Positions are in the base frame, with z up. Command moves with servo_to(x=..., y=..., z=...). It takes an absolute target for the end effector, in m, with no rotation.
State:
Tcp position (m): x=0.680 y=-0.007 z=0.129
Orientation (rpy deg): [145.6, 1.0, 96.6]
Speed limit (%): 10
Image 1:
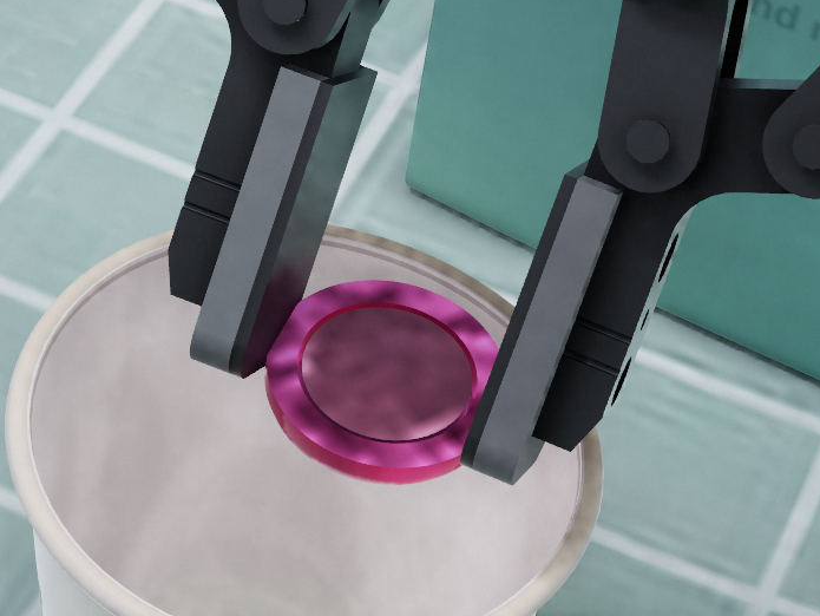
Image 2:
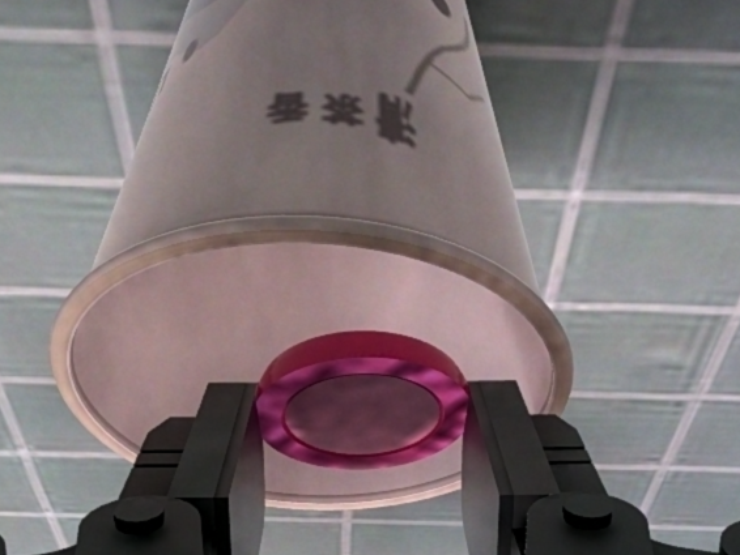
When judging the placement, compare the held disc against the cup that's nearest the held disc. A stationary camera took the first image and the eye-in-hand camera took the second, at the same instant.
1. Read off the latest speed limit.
10%

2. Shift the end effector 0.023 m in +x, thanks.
servo_to(x=0.703, y=-0.007, z=0.129)

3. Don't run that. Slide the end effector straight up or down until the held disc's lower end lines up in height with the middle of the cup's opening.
servo_to(x=0.680, y=-0.007, z=0.127)
